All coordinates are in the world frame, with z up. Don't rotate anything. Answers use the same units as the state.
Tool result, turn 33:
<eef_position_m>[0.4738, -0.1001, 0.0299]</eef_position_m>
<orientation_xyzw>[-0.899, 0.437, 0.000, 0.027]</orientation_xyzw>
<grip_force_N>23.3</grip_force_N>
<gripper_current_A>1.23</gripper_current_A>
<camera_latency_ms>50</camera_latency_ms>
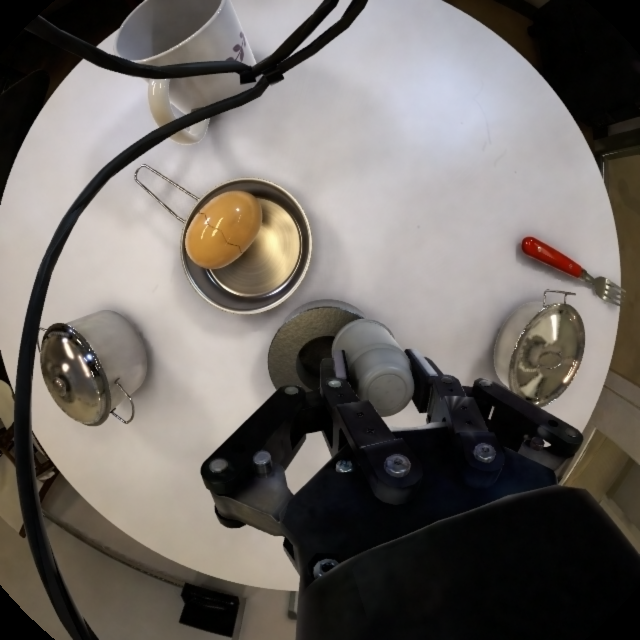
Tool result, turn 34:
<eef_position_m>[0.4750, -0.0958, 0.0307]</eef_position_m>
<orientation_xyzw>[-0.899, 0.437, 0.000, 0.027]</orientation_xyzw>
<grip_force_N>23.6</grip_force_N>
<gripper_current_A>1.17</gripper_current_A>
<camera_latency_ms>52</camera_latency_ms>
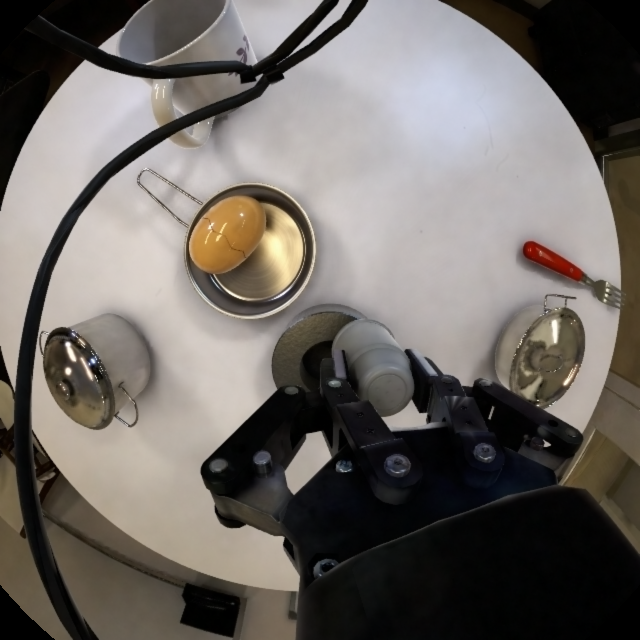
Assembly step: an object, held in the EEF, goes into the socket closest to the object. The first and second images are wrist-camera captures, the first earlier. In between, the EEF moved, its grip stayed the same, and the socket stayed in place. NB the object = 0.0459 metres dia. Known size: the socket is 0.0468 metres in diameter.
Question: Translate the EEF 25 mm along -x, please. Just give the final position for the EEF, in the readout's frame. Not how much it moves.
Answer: [0.4500, -0.0958, 0.0307]
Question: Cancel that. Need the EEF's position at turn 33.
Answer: [0.4738, -0.1001, 0.0299]
